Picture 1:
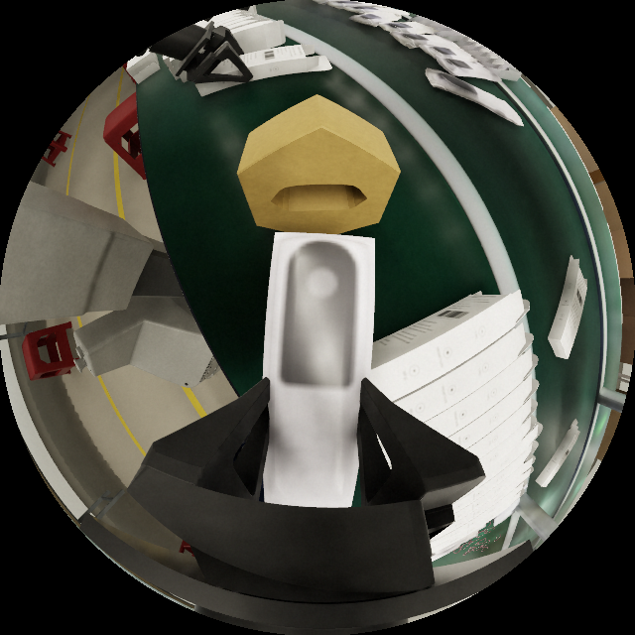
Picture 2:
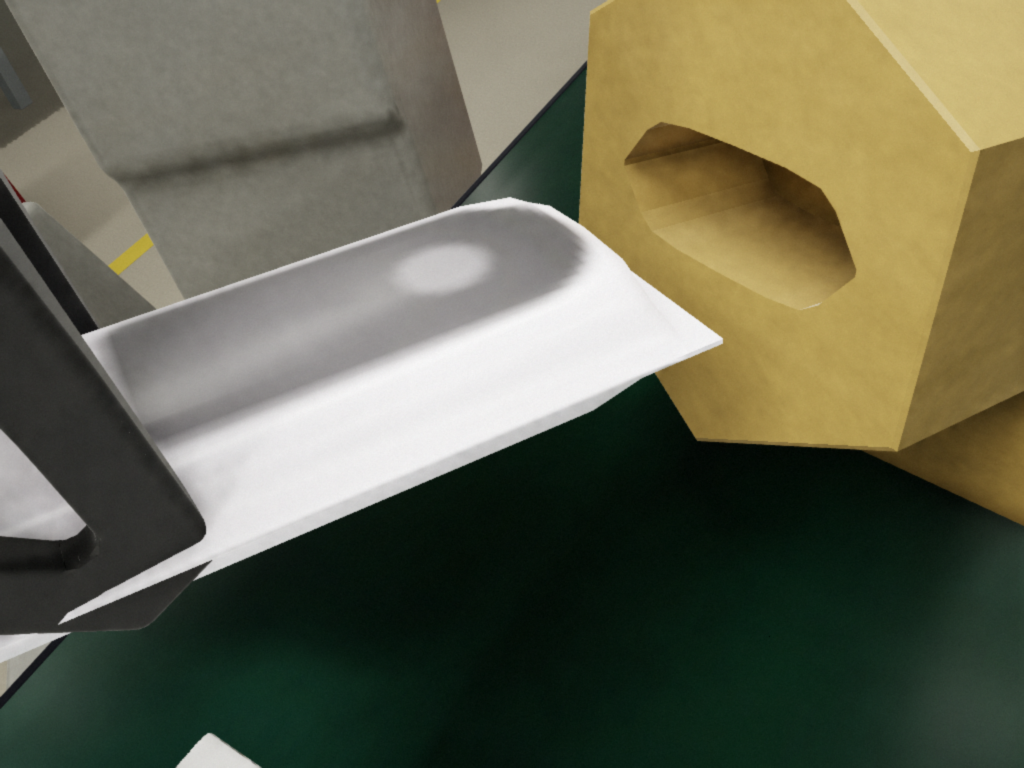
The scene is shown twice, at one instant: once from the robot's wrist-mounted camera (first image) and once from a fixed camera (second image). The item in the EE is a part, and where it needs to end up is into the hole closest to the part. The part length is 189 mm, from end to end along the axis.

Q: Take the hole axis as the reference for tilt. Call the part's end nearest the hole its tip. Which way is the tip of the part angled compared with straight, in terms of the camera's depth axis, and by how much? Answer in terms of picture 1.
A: Toward the camera, 8°

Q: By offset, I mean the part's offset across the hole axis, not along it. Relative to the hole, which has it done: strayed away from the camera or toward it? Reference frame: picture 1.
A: away

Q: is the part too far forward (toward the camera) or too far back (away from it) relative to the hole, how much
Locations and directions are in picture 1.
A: too far back, 2.9 mm

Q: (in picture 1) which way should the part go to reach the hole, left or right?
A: left

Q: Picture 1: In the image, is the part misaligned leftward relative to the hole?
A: No

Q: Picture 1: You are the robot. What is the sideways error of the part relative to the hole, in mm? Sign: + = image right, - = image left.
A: +1.8 mm

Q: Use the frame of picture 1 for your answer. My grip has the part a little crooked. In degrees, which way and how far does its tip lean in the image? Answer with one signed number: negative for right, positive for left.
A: -6°

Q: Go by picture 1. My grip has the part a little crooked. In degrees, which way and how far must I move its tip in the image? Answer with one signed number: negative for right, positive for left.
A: 6°

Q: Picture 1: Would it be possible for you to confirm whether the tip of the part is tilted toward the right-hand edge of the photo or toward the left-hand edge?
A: It is tilted toward the right-hand edge.
